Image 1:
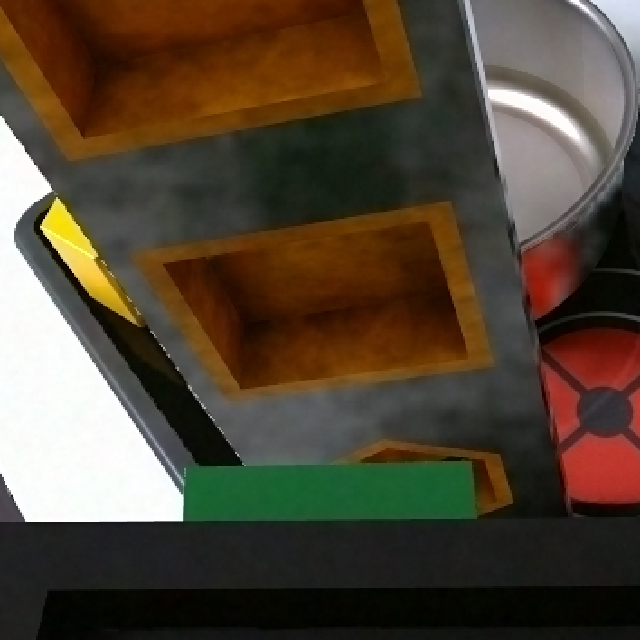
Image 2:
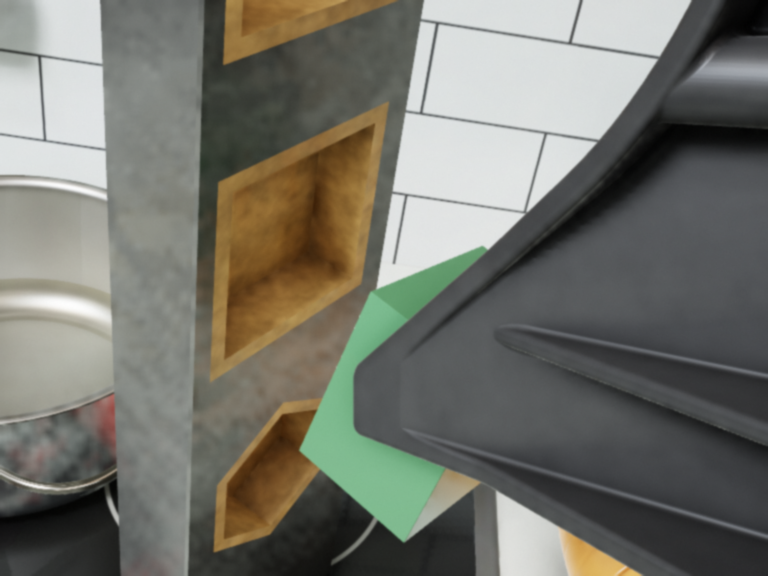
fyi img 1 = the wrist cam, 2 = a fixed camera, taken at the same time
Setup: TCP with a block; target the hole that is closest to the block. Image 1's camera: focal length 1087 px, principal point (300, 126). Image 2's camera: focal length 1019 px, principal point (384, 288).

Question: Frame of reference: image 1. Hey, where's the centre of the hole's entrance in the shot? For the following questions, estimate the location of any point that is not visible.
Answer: (325, 313)
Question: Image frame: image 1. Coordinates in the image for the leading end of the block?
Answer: (330, 503)
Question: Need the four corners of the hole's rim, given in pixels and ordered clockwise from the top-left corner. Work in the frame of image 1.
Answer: (162, 263), (428, 220), (469, 358), (241, 389)
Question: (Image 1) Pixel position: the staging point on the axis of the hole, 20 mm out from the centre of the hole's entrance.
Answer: (327, 433)
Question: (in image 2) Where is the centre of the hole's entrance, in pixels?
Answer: (300, 240)
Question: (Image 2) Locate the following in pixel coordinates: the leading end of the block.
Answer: (393, 344)
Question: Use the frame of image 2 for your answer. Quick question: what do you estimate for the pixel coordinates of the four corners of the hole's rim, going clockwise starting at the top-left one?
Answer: (232, 192), (375, 122), (352, 277), (224, 360)
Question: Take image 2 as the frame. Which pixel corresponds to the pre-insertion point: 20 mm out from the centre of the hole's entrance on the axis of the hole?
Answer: (379, 287)
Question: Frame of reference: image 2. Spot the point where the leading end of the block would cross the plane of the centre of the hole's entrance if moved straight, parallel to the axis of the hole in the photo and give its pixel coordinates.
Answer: (290, 280)
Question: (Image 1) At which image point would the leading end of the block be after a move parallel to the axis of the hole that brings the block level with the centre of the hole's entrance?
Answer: (327, 345)
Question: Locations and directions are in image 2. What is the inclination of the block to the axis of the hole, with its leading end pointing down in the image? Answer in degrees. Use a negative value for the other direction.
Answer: -6
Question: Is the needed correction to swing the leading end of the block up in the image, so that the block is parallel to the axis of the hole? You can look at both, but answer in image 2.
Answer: No
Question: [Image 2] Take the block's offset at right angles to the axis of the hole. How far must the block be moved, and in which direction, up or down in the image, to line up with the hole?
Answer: 7.9 mm up
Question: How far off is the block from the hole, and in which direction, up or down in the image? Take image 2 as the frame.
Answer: 7.9 mm down
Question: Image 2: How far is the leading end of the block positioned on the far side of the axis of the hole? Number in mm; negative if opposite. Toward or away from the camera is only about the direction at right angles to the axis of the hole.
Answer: 4.9
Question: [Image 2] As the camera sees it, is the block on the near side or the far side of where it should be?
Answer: the far side
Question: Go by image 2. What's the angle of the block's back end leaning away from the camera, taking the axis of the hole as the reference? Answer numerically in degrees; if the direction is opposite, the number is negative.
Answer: 4
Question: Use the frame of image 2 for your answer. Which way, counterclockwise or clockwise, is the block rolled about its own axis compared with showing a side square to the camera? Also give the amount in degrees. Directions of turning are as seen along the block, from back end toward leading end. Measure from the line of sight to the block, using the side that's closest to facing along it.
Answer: Counterclockwise, 34 degrees
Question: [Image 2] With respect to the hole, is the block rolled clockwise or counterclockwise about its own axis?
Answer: Clockwise
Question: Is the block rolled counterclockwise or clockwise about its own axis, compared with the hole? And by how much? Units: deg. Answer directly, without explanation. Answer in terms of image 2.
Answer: Clockwise, 12 degrees
